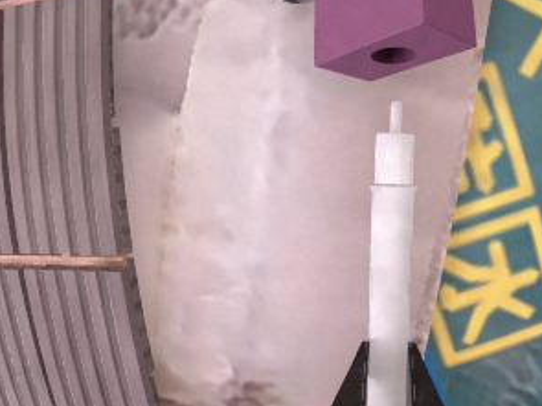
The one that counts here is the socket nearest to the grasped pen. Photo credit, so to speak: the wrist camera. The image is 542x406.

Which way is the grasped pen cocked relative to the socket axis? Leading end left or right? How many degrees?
4° right
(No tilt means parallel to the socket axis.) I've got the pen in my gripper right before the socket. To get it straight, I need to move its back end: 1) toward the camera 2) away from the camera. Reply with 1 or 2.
1
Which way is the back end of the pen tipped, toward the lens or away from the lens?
Away from the lens
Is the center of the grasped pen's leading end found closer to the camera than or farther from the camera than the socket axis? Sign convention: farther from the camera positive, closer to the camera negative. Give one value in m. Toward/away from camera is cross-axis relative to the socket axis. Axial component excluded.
-0.0062
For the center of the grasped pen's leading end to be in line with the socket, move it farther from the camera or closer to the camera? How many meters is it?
0.0062 m farther
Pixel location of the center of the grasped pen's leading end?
(396, 100)
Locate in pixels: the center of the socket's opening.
(394, 55)
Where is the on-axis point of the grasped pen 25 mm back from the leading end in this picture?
(393, 201)
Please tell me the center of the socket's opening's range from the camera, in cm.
14.1 cm
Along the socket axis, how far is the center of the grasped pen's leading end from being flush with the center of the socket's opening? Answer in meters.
0.0143 m
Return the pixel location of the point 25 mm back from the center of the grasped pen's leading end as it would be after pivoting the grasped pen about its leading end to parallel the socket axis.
(400, 201)
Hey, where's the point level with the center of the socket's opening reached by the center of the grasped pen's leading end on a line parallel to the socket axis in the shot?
(394, 47)
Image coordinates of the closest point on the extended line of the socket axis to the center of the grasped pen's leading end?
(396, 107)
